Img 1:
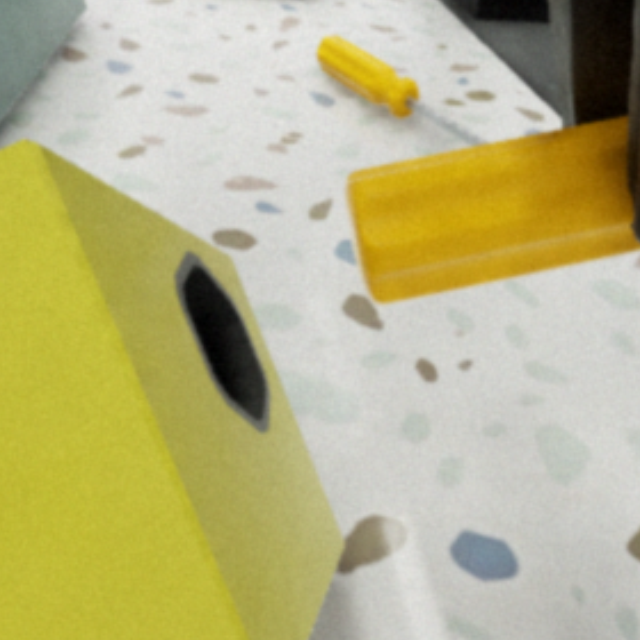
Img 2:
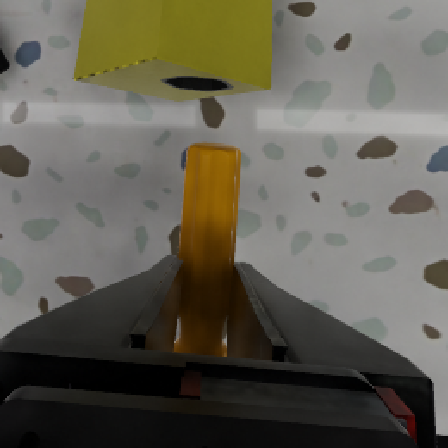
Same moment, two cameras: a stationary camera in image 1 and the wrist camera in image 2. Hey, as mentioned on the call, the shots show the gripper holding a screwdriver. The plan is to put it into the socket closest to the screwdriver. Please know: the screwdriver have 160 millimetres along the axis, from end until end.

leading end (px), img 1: [354, 243]
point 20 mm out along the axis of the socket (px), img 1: [367, 289]
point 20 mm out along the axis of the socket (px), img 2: [192, 142]
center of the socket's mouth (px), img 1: [229, 344]
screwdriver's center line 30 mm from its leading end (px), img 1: [563, 200]
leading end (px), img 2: [214, 144]
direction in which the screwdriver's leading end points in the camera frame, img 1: [-0.97, 0.22, -0.06]
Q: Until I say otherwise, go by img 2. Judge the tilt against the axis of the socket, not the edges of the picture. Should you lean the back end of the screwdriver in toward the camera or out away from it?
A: toward
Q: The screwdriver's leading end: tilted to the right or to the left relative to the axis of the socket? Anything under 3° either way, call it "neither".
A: neither
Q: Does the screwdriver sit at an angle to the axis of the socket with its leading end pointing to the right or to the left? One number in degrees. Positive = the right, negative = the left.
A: 0.4
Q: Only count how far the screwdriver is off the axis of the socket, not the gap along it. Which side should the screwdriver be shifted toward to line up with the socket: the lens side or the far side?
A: the far side
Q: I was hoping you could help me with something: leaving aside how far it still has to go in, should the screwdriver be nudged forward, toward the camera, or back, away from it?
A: back
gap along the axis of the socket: 20.3 mm
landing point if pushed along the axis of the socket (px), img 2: [218, 83]
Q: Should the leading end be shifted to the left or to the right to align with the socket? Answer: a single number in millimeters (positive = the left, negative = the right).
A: 7.3
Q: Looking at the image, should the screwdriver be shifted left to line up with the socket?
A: Yes
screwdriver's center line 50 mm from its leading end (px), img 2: [202, 307]
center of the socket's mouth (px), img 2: [197, 84]
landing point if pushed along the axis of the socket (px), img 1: [218, 297]
